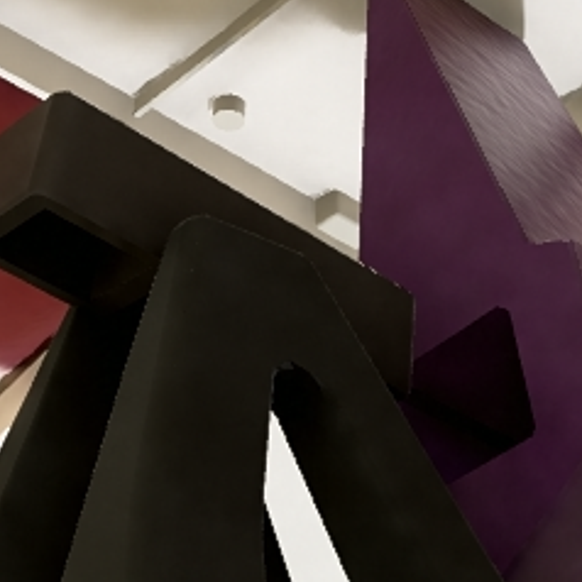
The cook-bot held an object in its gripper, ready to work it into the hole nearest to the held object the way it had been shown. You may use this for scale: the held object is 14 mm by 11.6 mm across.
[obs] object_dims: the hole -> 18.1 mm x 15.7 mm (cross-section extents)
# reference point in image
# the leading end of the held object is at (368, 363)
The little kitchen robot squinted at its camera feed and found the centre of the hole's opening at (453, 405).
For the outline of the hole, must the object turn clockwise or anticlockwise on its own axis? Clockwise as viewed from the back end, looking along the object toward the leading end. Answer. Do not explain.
Anticlockwise
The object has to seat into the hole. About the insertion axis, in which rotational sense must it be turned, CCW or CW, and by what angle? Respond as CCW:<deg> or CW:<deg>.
CCW:12
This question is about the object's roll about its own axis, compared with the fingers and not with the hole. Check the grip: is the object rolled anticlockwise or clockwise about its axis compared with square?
Clockwise
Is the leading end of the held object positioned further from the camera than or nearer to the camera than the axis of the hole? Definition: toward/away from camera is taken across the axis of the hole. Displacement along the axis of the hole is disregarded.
Further
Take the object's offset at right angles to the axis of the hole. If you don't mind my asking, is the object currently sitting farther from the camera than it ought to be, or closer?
farther
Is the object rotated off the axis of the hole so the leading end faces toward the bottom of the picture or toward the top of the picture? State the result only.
Down
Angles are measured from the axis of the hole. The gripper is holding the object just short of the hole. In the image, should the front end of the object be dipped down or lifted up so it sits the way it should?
up
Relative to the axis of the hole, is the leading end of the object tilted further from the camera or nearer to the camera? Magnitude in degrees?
0°
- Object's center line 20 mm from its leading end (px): (216, 278)
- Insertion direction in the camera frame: [0.79, 0.45, 0.41]
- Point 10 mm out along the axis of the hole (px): (381, 369)
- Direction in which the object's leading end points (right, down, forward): [0.78, 0.48, 0.40]
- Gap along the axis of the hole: 9 mm
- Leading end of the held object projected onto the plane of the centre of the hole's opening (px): (432, 395)
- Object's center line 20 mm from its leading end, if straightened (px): (214, 284)
